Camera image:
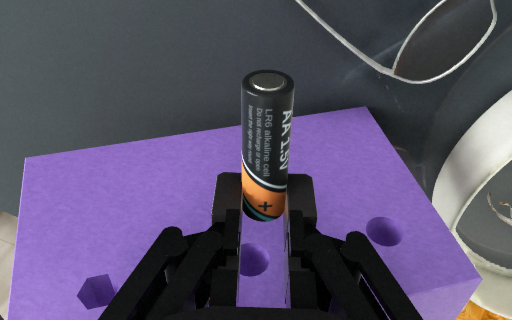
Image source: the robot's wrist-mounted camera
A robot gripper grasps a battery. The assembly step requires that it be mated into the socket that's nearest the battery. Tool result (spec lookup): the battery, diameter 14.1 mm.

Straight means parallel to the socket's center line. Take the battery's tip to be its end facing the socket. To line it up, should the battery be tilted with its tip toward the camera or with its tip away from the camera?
Tilt it 5° with its tip away from the camera.

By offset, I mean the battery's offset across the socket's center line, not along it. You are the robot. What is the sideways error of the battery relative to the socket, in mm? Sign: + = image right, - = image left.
+4.0 mm

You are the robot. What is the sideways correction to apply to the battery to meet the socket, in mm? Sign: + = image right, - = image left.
-4.0 mm

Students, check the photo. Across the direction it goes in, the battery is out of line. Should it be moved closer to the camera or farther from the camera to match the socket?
Farther

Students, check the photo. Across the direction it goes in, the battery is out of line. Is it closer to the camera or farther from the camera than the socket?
Closer

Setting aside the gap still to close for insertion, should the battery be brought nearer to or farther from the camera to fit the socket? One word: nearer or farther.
farther
